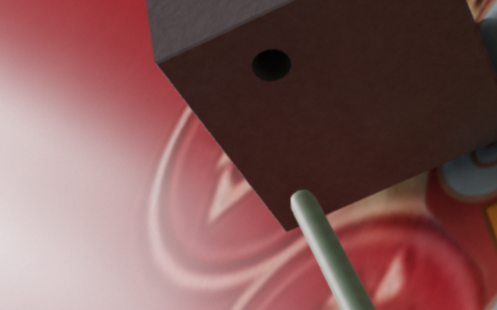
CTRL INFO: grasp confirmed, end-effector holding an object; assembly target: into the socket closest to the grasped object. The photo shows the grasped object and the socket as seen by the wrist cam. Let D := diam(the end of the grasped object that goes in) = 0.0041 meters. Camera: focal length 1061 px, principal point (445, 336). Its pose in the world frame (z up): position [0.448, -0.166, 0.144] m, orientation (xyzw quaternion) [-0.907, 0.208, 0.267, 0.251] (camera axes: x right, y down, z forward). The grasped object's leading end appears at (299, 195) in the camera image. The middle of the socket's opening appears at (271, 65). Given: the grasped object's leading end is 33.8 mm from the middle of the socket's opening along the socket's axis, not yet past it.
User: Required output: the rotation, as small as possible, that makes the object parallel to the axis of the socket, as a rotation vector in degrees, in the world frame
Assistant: [-6, 0, -9]
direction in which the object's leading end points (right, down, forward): [-0.42, -0.73, 0.54]
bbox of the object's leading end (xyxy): [287, 185, 311, 205]
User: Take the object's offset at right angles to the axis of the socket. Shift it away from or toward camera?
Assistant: Away
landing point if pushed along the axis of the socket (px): (265, 49)
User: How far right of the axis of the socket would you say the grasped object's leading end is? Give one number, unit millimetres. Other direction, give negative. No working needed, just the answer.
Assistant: -0.4
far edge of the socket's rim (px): (275, 80)
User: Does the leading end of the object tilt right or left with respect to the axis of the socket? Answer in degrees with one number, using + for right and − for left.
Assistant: -10
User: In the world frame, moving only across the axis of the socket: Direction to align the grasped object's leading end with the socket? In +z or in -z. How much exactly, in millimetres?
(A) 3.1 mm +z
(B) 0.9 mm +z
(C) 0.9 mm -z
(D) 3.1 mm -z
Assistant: D
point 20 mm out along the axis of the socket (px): (290, 147)
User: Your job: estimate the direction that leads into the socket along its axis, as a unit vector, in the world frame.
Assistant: [0.00, 1.00, 0.00]
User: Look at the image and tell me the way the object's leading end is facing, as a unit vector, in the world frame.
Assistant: [-0.15, 0.98, 0.10]
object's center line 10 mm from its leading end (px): (323, 242)
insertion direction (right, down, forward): [-0.24, -0.79, 0.57]
